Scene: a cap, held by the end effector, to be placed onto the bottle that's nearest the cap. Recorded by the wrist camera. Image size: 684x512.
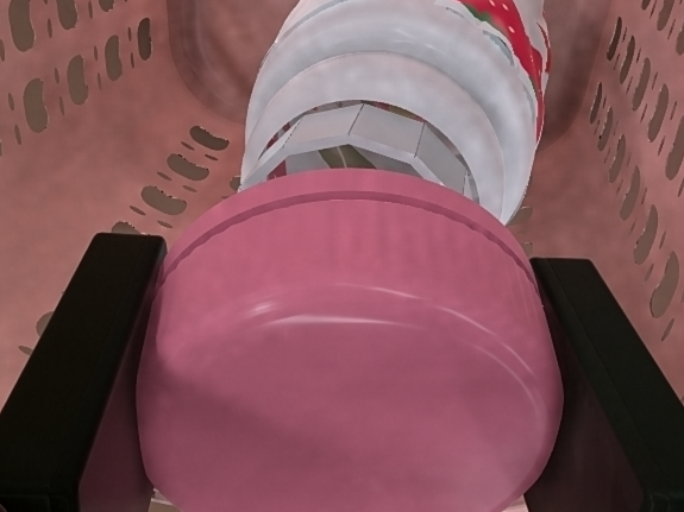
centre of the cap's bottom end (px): (348, 327)
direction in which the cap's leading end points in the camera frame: [-0.06, -0.67, 0.74]
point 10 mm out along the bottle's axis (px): (336, 291)
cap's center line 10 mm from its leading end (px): (350, 401)
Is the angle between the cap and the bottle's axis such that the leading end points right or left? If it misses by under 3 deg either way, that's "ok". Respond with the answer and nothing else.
left
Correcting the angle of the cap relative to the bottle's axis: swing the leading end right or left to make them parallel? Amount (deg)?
13 deg right
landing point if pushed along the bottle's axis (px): (381, 217)
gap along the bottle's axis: 27.4 mm
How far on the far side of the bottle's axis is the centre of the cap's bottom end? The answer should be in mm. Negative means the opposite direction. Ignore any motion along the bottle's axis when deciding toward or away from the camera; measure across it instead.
-7.0
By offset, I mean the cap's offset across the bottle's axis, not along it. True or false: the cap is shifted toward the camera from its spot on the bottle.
True
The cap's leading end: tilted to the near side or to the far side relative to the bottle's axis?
near side
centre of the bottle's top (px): (348, 254)
